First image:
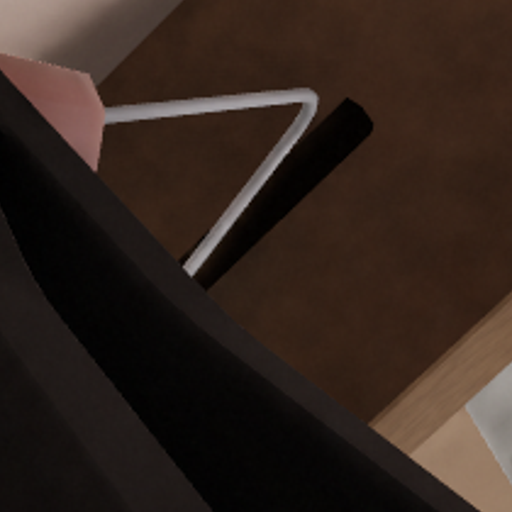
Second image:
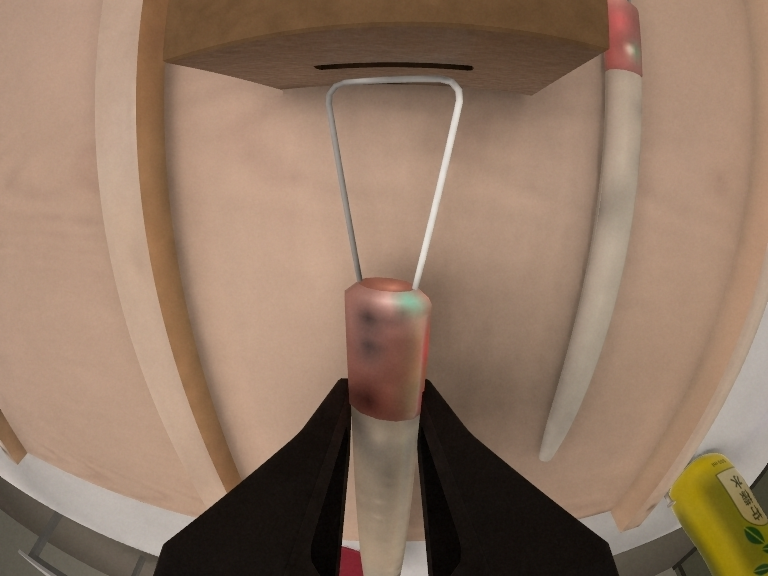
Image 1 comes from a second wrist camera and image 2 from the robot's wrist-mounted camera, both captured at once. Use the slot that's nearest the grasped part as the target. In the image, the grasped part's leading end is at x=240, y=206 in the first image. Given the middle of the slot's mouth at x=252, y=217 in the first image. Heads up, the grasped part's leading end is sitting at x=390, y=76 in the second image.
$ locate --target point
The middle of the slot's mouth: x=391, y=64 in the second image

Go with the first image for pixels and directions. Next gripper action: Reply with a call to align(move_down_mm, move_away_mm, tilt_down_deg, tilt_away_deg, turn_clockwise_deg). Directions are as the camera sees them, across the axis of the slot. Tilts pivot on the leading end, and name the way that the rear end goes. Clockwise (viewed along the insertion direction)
align(1.0, -0.7, -1, -1, 8)
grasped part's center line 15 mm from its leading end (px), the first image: x=186, y=200
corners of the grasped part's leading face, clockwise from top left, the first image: x=310, y=104, x=320, y=113, x=171, y=307, x=162, y=298
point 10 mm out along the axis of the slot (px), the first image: x=219, y=212
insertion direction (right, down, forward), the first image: [0.34, 0.12, 0.93]
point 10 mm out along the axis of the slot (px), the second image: x=390, y=107
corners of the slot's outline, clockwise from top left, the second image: x=311, y=65, x=474, y=66, x=473, y=71, x=318, y=70
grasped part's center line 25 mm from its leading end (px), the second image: x=389, y=184
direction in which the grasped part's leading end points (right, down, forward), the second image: [0.01, -0.92, -0.39]
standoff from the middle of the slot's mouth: 2.5 mm
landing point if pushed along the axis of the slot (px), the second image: x=391, y=66
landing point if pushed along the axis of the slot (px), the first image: x=248, y=208
